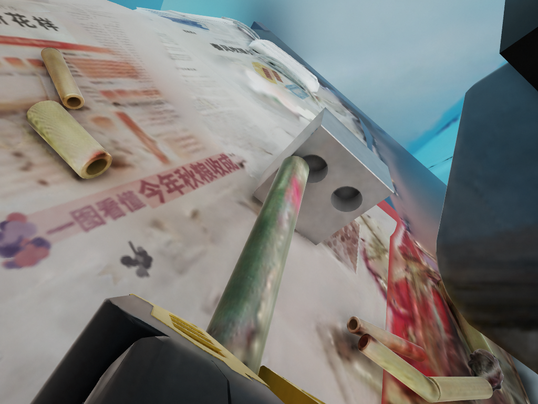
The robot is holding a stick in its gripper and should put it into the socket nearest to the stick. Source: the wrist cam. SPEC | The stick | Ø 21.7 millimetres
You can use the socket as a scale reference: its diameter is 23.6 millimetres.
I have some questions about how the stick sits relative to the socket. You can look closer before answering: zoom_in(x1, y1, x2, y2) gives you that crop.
zoom_in(230, 130, 340, 240)
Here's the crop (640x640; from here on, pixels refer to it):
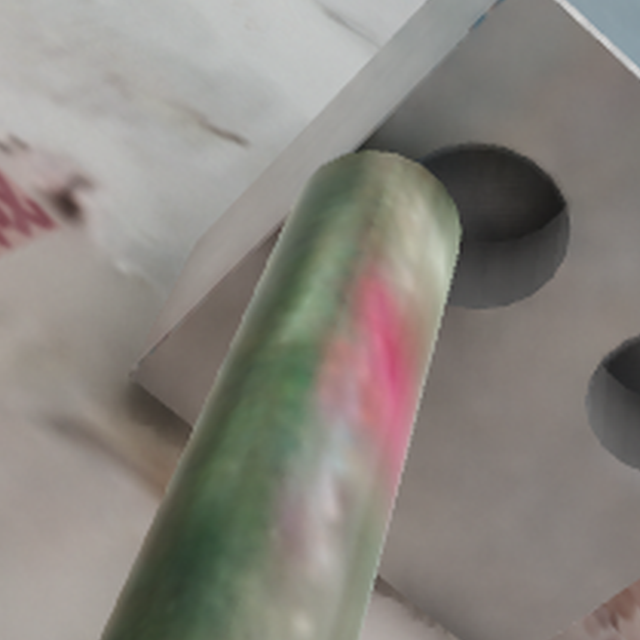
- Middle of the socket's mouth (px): (475, 228)
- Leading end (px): (375, 227)
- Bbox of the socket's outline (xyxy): [384, 143, 569, 308]
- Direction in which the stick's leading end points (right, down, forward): [0.23, -0.54, 0.81]
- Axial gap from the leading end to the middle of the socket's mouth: 2 mm
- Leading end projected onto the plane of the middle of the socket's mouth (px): (377, 221)
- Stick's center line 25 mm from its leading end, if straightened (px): (342, 326)
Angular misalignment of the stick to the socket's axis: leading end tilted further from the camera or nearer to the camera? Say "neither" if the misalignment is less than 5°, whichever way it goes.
neither
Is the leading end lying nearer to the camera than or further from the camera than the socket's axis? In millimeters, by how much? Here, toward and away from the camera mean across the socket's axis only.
3 mm further
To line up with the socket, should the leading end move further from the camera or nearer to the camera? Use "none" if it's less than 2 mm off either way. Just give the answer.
Nearer
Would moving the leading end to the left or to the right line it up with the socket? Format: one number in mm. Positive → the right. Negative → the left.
12
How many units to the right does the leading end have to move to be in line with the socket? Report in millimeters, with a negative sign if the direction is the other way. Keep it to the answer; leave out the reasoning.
12
